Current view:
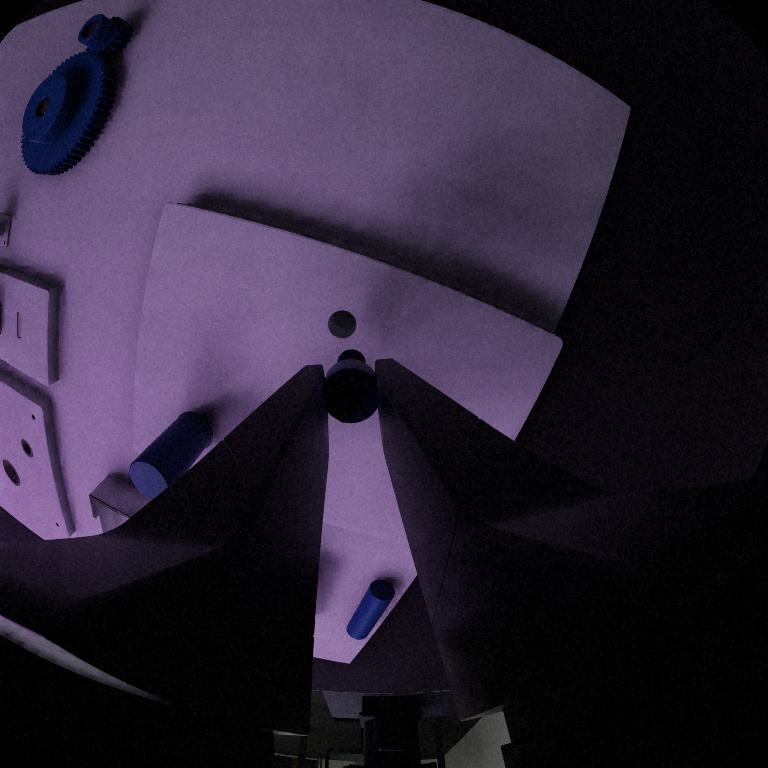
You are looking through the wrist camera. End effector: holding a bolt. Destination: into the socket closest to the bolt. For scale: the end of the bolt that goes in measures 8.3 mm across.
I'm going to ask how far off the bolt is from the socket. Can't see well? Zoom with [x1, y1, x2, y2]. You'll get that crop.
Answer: [300, 280, 450, 430]
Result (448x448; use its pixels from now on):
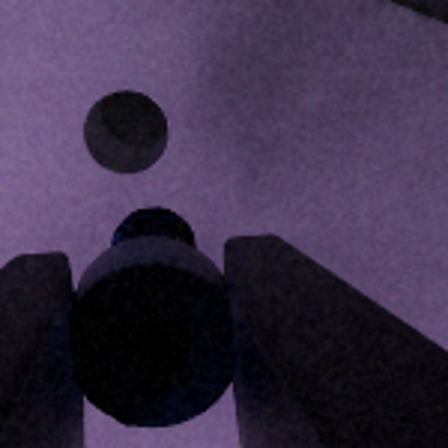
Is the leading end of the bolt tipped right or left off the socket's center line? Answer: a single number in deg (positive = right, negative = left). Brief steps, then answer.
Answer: Leading end at (153, 246)
20 mm back along its center line: (150, 310)
If it were straight, that would be at (136, 320)
The difference has a component of 14.3 px right
At about 12.46 px/mm, that's 14.3 / 12.46 = 1.1 mm
Its tail end leans asin(1.1 / 20) = 3° that way, so its leading end points left
=> -3
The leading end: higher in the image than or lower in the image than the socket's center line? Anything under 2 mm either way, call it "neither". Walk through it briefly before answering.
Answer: Leading end at (153, 246), socket at (126, 132)
Gap along the axis ≈ 12.9 mm
Pushed straight in, it lands at (162, 211)
Its miss has a component of 79.7 px down in the image
Scale that way ≈ 8.97 px/mm
Offset = 79.7 / 8.97 = 8.9 mm
=> Lower
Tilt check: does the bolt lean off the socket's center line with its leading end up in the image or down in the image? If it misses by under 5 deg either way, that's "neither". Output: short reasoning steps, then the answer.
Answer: Leading end at (153, 246)
20 mm back along its center line: (150, 310)
If it were straight, that would be at (136, 320)
The difference has a component of 10.4 px up in the image
At about 11.7 px/mm, that's 10.4 / 11.7 = 0.9 mm
Its tail end leans asin(0.9 / 20) = 3° that way, so its leading end points down in the image
=> neither
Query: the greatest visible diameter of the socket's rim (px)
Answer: 83 px
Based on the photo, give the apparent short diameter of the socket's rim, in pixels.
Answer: 81 px
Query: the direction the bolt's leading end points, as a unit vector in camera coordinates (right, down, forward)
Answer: [-0.07, -0.31, 0.95]
